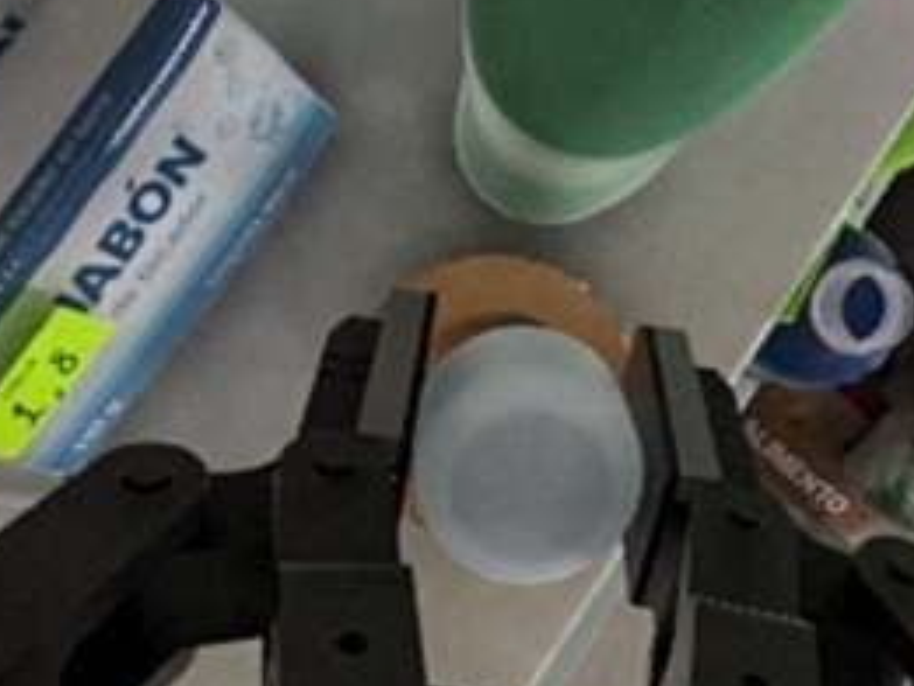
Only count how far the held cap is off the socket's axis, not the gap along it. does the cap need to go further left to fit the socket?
yes
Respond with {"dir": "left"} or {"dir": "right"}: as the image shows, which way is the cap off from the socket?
{"dir": "right"}
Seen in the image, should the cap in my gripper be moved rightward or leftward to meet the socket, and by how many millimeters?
Leftward, 2 mm
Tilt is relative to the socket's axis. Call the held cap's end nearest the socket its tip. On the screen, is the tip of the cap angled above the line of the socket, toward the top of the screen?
Yes
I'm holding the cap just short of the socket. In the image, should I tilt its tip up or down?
Down
